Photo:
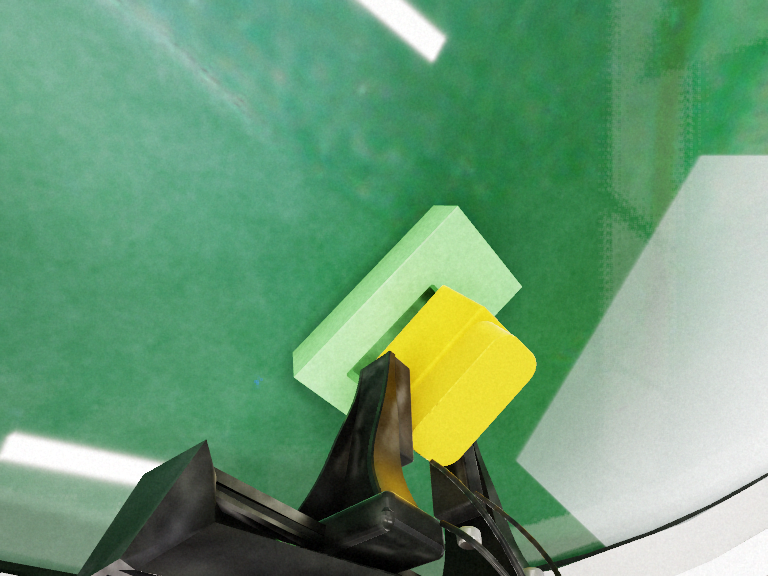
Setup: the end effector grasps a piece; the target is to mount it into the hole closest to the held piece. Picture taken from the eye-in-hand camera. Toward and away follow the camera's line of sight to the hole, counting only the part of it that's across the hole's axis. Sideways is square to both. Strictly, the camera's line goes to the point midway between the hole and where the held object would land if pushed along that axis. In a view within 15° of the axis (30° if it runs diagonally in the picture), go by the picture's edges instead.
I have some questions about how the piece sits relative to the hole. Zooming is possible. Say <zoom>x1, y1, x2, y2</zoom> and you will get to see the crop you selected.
<zoom>310, 220, 550, 460</zoom>
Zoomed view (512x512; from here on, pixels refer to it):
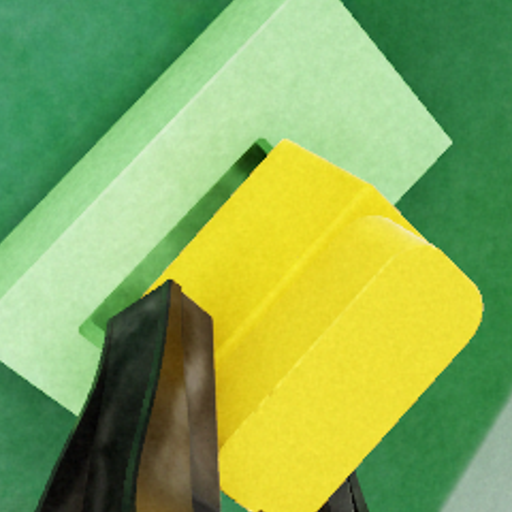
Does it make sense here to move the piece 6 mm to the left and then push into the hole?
Not yet. Twist the piece 2° clockwise, as seen from its tail end. Then make that move, and push it straight in.
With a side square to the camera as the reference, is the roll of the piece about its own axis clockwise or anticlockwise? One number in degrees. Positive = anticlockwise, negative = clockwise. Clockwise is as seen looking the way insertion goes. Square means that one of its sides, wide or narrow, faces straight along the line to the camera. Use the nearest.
6
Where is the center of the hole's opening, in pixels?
[214, 273]
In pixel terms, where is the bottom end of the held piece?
[240, 267]
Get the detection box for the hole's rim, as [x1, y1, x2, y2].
[75, 134, 343, 404]
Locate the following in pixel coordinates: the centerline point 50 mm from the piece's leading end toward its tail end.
[341, 376]
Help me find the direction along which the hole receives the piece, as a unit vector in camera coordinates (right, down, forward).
[-0.28, -0.24, 0.93]
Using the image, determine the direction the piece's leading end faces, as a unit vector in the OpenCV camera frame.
[-0.27, -0.25, 0.93]
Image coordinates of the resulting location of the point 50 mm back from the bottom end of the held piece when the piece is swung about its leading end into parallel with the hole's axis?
[342, 374]
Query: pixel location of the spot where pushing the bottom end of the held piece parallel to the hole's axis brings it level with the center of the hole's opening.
[230, 257]
